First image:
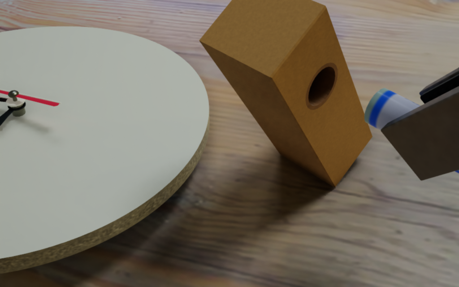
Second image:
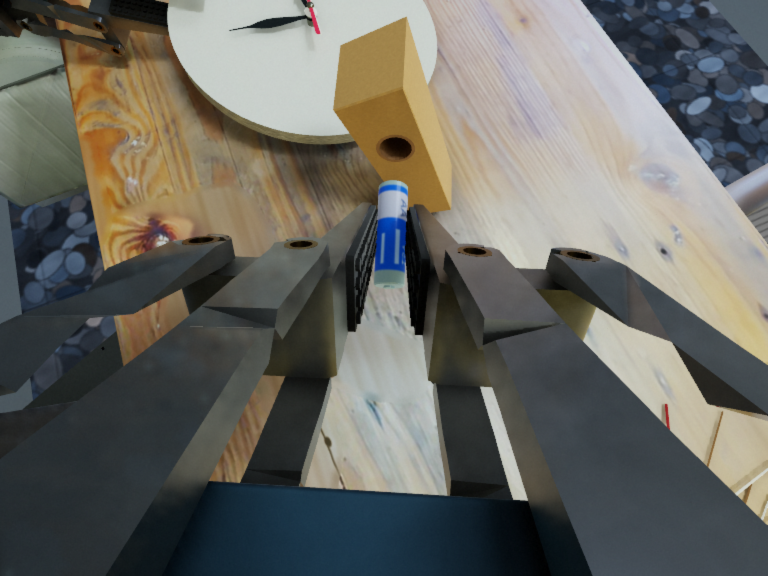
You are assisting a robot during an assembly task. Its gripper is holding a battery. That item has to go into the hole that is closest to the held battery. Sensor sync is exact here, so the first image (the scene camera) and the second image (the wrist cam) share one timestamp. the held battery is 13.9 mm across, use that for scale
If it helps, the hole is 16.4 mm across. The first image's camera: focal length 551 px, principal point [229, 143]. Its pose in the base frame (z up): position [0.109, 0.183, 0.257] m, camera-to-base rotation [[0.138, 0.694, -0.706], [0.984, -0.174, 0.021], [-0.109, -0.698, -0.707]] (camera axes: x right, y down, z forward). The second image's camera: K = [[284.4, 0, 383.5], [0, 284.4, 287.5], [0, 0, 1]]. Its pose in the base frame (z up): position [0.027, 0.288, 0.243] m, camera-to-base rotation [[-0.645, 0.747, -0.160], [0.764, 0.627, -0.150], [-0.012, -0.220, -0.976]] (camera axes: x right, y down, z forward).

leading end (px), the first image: [374, 104]
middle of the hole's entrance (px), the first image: [321, 86]
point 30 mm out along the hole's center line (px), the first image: [388, 119]
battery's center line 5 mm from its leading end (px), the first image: [386, 111]
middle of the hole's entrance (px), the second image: [395, 149]
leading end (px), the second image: [393, 187]
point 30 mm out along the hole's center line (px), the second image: [392, 202]
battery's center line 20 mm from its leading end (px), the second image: [391, 227]
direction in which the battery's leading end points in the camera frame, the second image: [0.05, -0.98, 0.17]
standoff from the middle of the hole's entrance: 24 mm
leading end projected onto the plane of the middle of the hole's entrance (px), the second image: [395, 144]
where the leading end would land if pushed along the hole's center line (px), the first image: [322, 79]

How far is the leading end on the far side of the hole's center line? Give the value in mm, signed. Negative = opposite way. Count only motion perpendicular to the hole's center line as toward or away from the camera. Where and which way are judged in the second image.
-4

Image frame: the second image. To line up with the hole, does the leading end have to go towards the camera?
no

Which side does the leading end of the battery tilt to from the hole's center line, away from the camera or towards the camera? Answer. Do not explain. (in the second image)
towards

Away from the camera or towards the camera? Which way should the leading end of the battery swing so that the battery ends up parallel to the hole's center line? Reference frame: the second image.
away

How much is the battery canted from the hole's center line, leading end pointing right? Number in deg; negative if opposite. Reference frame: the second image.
-0.6

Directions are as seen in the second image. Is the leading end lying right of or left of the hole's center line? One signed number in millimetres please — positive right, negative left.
0
